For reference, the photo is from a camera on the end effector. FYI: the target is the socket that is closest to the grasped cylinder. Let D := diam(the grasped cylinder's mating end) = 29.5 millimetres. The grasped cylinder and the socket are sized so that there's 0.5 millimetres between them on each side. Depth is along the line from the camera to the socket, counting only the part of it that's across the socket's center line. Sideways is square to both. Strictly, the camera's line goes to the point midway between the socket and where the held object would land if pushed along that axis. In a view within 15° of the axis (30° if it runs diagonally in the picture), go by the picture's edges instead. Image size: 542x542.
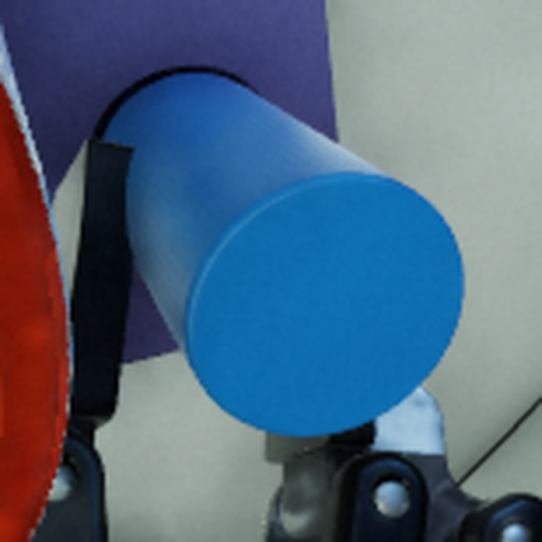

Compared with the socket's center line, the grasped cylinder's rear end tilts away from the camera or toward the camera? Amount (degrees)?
Toward, 14°

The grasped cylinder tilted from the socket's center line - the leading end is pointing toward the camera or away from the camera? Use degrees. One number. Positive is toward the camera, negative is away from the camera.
-14

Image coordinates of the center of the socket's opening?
(184, 151)

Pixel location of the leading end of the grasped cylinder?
(191, 164)

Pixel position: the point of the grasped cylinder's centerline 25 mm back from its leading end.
(235, 213)

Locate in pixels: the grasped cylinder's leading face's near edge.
(147, 83)

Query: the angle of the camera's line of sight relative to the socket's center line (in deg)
33°

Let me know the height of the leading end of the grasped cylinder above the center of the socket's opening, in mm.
4.7 mm

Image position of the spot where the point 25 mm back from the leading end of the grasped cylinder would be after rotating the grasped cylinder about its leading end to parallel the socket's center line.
(240, 254)

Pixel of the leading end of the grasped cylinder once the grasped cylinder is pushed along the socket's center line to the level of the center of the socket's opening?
(183, 149)

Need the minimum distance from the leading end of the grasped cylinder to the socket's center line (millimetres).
0.3 mm
